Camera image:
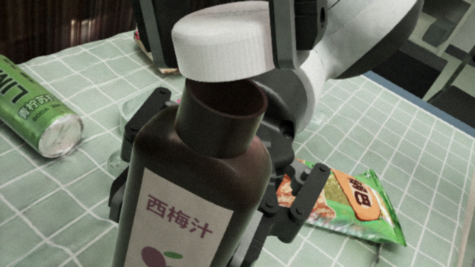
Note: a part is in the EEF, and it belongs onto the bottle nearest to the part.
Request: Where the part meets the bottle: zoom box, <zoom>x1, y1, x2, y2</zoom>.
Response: <zoom>110, 0, 290, 180</zoom>
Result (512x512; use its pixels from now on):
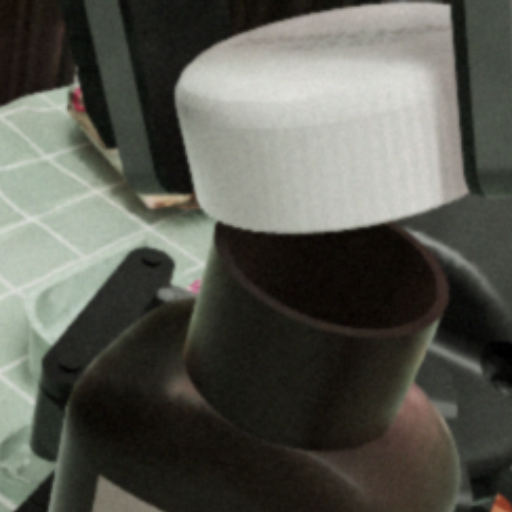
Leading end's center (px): (353, 167)
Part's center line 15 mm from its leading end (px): (334, 53)
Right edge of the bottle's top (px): (449, 298)
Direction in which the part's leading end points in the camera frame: [0.16, 0.85, 0.50]
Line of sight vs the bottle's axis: 58.0°
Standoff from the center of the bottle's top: 15.8 mm
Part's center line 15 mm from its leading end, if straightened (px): (388, 63)
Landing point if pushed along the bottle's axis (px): (321, 264)
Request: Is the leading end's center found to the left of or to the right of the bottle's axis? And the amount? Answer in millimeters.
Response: Left, 1.4 mm
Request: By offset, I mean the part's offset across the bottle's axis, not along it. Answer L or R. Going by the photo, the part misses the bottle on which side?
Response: L
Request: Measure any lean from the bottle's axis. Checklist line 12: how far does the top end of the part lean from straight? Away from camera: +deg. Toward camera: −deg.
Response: 5.1°
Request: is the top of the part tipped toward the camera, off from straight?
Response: no
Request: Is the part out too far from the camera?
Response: No
